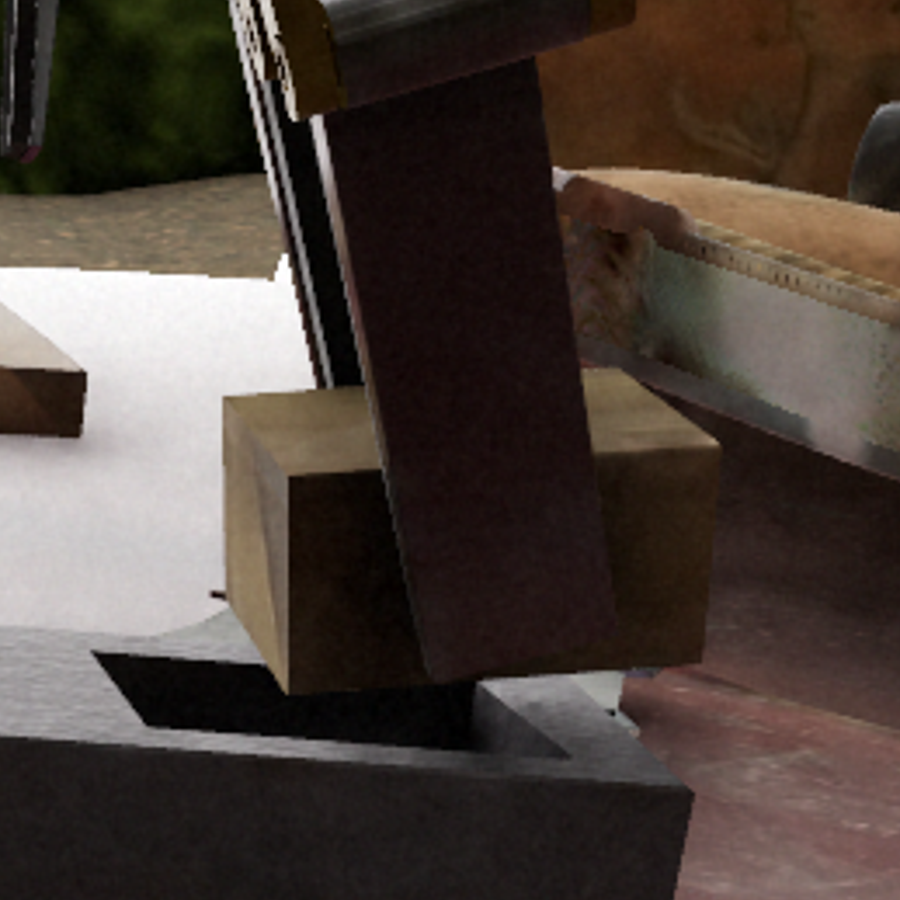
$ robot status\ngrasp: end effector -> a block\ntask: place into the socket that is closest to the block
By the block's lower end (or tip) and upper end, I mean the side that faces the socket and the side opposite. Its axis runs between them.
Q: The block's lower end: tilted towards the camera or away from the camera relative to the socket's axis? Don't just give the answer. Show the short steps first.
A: If it were straight, the block would be seen about 76° from end-on
It's seen about 65° from end-on
Its upper end leans 76 - 65 = 11° towards the camera, so its lower end points away from the camera
Answer: away
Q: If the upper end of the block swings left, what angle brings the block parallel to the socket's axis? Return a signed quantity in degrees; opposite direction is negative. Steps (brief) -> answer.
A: Lower end at (452, 630)
10 mm back along its center line: (454, 557)
If it were straight, that would be at (464, 553)
The difference has a component of 9.6 px left
At about 8.19 px/mm, that's 9.6 / 8.19 = 1.2 mm
Its upper end leans asin(1.2 / 10) = 7° that way, so its lower end points right
Answer: -7
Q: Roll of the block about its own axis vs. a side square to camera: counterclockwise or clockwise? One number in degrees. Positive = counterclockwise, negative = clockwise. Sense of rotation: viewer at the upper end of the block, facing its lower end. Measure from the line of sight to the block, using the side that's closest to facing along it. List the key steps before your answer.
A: Across its lower end, its midline runs from (241, 646) to (662, 615)
Square to the camera, that would run from (240, 624) to (672, 637)
So it's rolled about 14° counterclockwise
Answer: 14
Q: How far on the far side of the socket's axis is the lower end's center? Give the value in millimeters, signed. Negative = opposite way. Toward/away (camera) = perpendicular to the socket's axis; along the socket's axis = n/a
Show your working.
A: Lower end at (452, 630), socket at (322, 703)
Gap along the axis ≈ 8.7 mm
Pushed straight in, it lands at (441, 695)
Its miss has a component of 24.9 px away from the camera
Scale that way ≈ 2.14 px/mm
Offset = 24.9 / 2.14 = 11.6 mm
Answer: 11.6
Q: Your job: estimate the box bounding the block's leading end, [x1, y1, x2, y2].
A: [224, 572, 702, 695]
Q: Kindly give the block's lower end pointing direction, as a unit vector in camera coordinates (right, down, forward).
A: [0.06, 0.90, 0.44]
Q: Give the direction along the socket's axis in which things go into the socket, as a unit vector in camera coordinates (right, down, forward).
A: [-0.10, 0.95, 0.28]
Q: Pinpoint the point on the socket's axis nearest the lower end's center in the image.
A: (332, 635)
